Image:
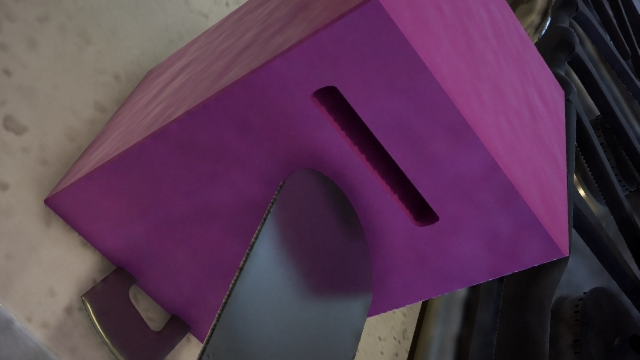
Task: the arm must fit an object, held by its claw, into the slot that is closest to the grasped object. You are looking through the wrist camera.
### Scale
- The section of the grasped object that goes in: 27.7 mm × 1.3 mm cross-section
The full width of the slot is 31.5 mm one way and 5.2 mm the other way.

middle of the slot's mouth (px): (377, 160)
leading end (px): (346, 200)
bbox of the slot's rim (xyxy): [310, 87, 439, 225]
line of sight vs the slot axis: 40 degrees
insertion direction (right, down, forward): [0.24, -0.63, 0.74]
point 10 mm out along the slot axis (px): (365, 200)
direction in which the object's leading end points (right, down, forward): [0.28, -0.64, 0.72]
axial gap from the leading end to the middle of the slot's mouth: 4.8 mm
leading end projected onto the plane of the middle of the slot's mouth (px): (352, 181)
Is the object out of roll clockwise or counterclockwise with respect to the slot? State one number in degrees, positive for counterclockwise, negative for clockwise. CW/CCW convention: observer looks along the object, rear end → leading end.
-9
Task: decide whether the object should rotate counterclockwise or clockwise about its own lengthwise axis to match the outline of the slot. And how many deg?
counterclockwise, 9 degrees
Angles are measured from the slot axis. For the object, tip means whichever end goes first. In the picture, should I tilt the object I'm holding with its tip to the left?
Yes
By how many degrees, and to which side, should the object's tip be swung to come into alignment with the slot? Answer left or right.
2 degrees, left
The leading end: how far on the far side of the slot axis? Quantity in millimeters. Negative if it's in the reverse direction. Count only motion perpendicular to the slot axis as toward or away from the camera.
6.0
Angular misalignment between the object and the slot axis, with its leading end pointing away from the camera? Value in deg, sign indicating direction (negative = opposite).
-1
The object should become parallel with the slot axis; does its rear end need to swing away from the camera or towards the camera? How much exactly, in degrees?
towards, 1 degree
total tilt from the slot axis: 3 degrees
